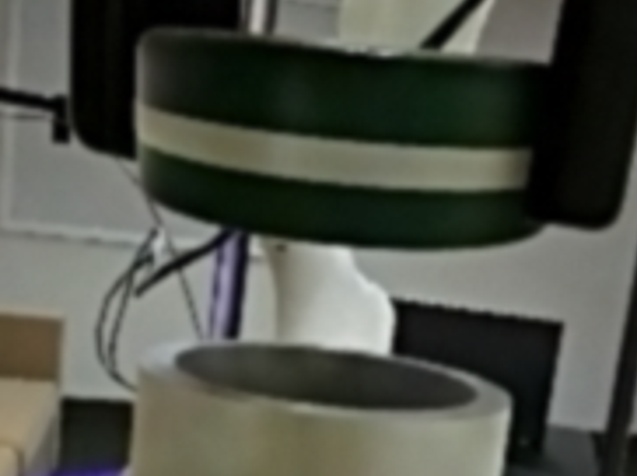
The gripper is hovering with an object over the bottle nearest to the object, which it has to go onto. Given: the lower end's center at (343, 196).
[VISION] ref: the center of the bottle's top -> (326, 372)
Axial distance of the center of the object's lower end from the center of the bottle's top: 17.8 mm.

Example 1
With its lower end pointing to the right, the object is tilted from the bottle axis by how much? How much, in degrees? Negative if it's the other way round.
1
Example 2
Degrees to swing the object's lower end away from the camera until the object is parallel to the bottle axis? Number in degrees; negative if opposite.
-14
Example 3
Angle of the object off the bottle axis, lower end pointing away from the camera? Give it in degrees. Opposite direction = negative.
14
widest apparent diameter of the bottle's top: 375 px
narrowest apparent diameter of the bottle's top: 70 px
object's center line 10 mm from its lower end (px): (353, 90)
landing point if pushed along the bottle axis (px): (322, 371)
